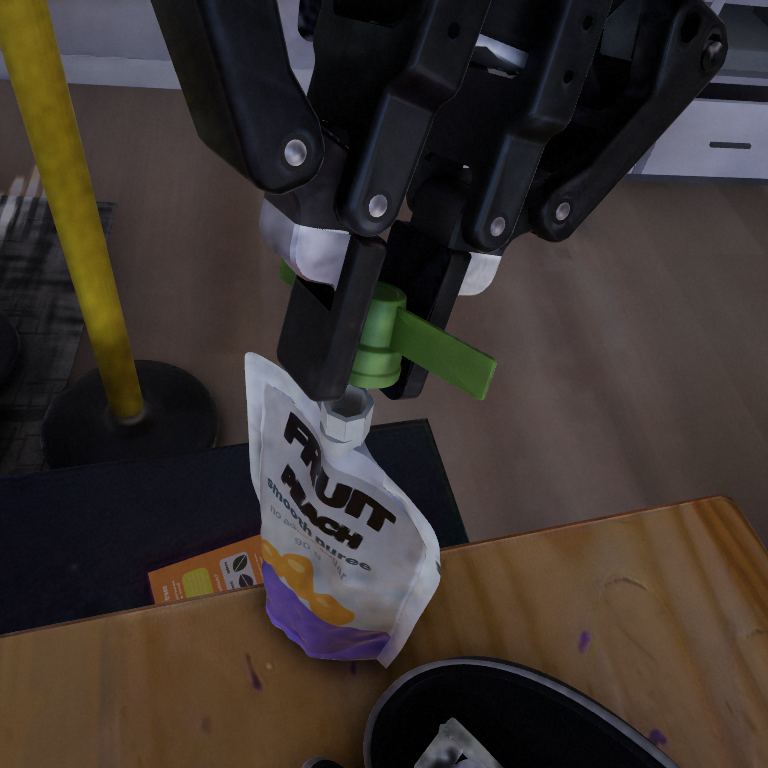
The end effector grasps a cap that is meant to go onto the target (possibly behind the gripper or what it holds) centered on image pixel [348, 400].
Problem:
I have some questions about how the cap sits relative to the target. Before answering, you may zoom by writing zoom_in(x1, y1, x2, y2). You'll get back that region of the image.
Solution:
zoom_in(250, 250, 440, 440)
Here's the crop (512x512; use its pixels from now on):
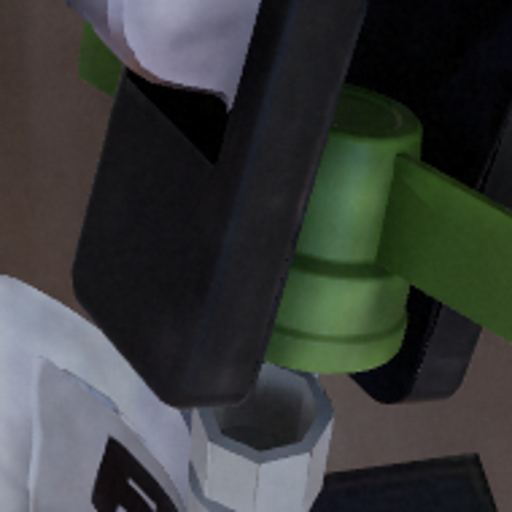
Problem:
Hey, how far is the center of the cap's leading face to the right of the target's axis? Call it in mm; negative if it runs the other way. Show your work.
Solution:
Bottom at [297, 323], target at [264, 405]
Gap along the axis ≈ 9.2 mm
Pushed straight on, it lands at [288, 388]
Its miss has a component of 21.0 px to the right
Scale that way ≈ 11.18 px/mm
Offset = 21.0 / 11.18 = 1.9 mm
=> 1.9
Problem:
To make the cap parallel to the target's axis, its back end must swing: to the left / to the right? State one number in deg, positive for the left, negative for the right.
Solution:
4
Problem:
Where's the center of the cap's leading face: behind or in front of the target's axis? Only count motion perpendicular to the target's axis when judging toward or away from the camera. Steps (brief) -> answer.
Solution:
Bottom at [297, 323], target at [264, 405]
Gap along the axis ≈ 9.2 mm
Pushed straight on, it lands at [288, 388]
Its miss has a component of 20.5 px away from the viewer
Scale that way ≈ 8.92 px/mm
Offset = 20.5 / 8.92 = 2.3 mm
=> Behind
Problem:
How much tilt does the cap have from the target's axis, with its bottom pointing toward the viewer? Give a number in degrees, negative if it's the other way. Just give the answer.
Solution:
25
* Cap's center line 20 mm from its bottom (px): [344, 106]
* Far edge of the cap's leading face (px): [300, 279]
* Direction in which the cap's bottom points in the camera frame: [-0.21, 0.87, 0.45]
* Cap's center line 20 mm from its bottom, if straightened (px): [321, 160]
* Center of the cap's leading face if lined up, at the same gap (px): [272, 341]
